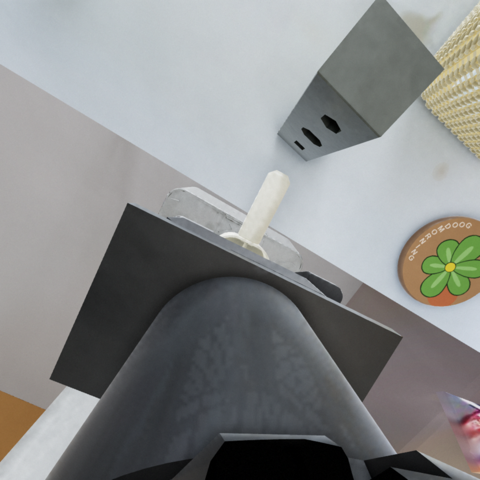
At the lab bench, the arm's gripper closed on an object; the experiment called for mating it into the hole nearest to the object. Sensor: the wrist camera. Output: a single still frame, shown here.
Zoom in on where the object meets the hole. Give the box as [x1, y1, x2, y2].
[180, 100, 370, 290]
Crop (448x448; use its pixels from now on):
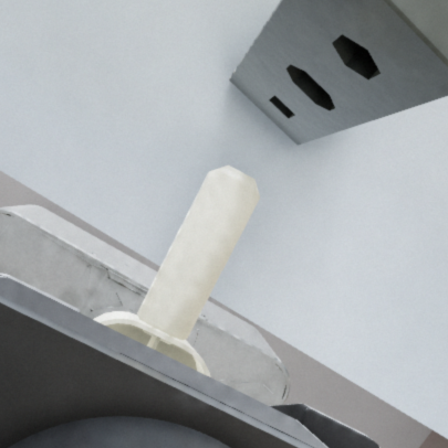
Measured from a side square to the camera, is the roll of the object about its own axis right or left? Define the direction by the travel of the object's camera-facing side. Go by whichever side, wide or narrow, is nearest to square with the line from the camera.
Right
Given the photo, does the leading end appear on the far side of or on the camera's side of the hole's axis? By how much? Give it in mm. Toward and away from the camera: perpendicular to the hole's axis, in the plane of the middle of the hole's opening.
0 mm
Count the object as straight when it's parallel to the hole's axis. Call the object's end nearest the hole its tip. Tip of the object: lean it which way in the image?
Right
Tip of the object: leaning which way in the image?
Left
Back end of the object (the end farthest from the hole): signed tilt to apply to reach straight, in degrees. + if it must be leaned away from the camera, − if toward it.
7°
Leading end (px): [239, 173]
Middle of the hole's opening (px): [310, 88]
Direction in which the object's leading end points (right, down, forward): [0.45, -0.89, -0.10]
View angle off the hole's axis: 73°
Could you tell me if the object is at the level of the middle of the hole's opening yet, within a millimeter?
No
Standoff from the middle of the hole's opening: 31 mm
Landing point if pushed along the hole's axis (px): [312, 89]
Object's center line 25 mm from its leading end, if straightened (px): [184, 236]
